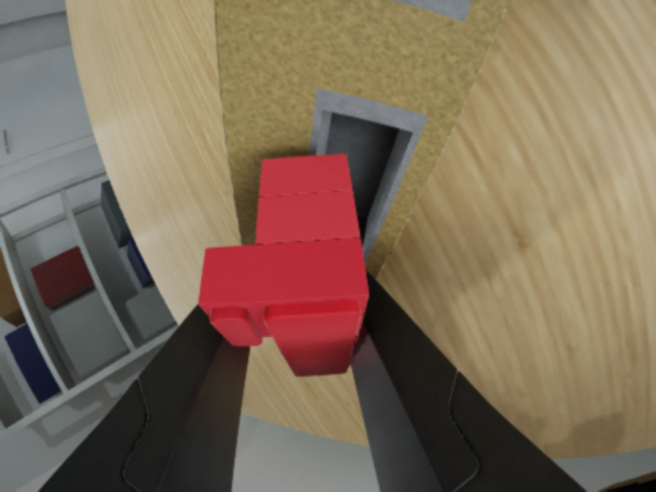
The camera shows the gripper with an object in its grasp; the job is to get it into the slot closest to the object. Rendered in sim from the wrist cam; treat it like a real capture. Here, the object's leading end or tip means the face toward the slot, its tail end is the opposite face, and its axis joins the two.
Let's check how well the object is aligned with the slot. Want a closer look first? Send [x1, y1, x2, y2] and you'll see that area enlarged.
[150, 40, 530, 420]
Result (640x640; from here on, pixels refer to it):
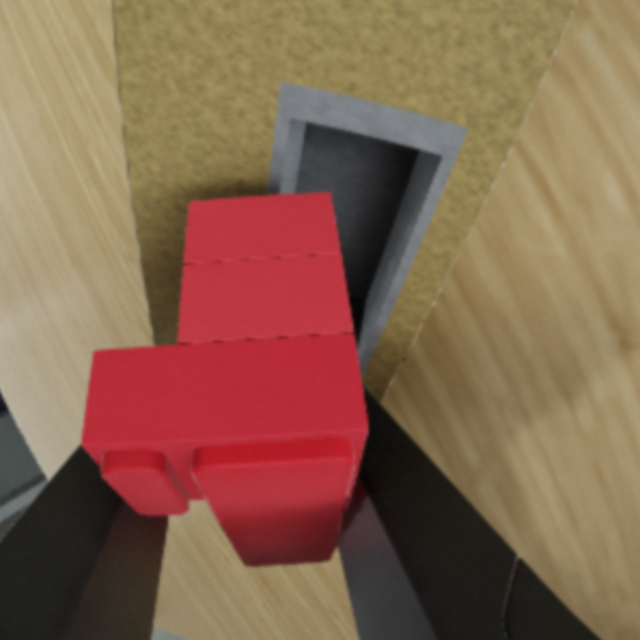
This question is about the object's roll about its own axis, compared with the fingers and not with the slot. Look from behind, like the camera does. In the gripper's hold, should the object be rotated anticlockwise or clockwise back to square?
It should be rotated clockwise by 4 degrees.
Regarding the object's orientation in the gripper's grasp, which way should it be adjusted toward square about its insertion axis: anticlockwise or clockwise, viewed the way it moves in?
Clockwise
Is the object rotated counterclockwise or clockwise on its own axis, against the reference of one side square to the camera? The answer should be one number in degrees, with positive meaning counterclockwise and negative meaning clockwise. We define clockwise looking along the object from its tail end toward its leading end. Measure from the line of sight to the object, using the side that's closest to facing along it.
1
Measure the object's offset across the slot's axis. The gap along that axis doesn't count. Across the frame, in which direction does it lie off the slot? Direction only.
left
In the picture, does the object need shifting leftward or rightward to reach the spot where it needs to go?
It needs shifting rightward.
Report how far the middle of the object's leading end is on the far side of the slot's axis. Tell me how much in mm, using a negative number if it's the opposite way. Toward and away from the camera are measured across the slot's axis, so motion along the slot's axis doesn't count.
4.7
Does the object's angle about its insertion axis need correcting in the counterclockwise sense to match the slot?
No.
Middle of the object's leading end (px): (270, 321)
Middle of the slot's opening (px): (330, 275)
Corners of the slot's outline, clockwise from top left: (290, 118), (442, 155), (353, 375), (259, 352)
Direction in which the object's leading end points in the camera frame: [-0.07, -0.83, 0.55]
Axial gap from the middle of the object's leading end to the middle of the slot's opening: 7.4 mm
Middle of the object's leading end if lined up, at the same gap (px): (321, 314)
